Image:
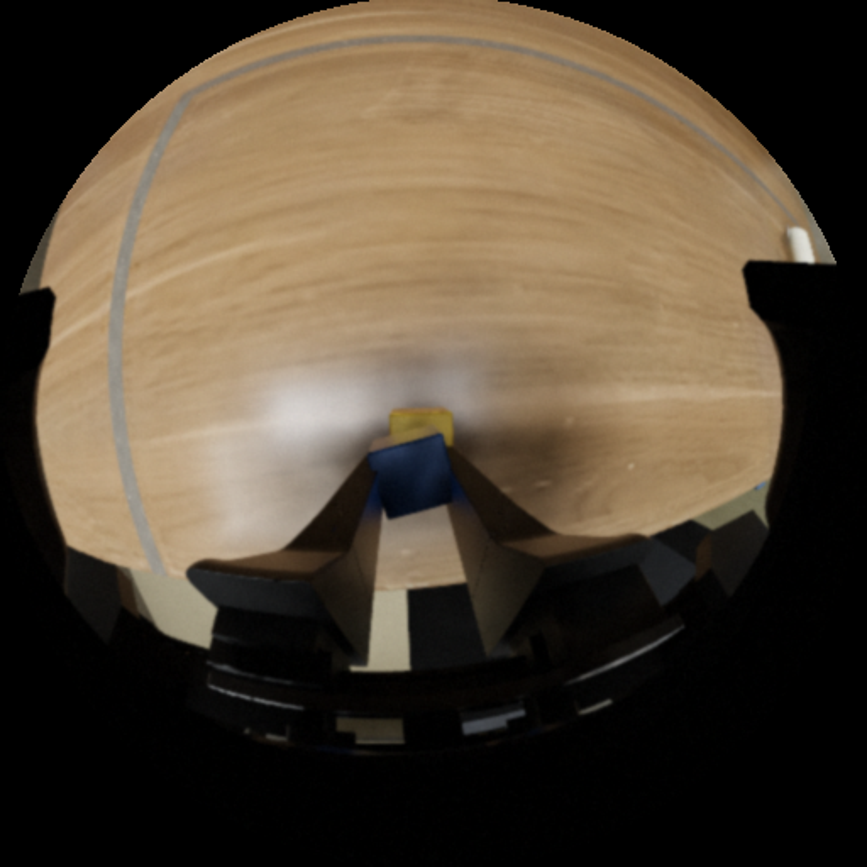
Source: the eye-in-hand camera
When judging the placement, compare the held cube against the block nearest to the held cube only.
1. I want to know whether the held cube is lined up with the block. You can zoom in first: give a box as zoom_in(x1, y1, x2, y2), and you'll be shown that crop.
zoom_in(330, 340, 500, 510)
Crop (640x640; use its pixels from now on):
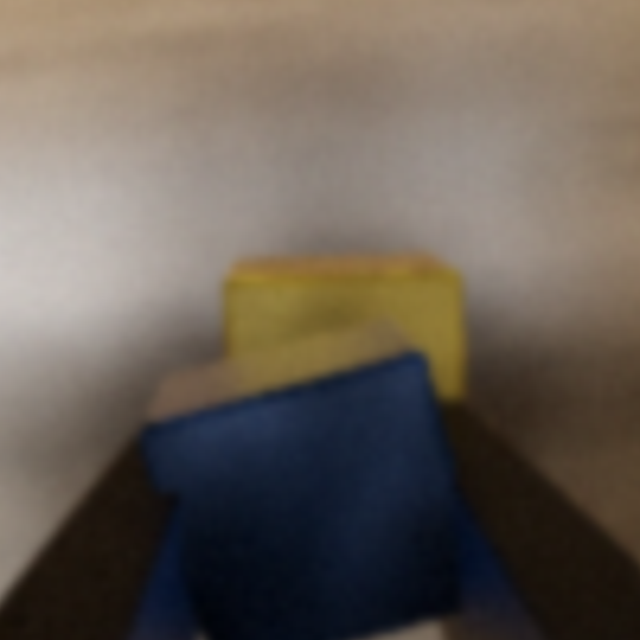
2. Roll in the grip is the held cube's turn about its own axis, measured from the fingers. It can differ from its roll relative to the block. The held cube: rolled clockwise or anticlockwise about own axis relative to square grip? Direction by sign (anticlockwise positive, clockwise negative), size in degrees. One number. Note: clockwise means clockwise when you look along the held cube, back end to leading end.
+13
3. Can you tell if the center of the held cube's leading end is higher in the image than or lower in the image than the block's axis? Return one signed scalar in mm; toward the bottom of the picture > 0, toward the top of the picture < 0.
+4.8
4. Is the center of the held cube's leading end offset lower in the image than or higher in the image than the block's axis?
Lower
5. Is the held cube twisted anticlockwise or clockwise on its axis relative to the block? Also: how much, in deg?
13° anticlockwise
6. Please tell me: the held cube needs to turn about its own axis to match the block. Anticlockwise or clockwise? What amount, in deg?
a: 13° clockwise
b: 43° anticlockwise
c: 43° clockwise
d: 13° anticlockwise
a
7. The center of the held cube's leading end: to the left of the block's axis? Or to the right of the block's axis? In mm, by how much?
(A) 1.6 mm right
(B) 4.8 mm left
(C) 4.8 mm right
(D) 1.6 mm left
B
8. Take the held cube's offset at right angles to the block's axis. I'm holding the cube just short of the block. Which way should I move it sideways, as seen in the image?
Right.
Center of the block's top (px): (347, 394)
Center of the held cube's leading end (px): (307, 452)
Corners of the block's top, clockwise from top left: (220, 278), (465, 269), (468, 502), (233, 514)
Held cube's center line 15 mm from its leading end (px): (312, 489)
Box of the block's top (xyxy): [220, 269, 468, 514]
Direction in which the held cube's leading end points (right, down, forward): [-0.10, -0.15, 0.98]
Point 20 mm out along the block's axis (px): (359, 435)
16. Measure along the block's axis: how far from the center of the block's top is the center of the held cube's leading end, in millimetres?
Hard to tell when looking along the axis: roughly 2 to 16 mm. A side view would help.
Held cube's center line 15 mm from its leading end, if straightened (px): (311, 491)
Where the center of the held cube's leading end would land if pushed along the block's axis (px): (305, 436)
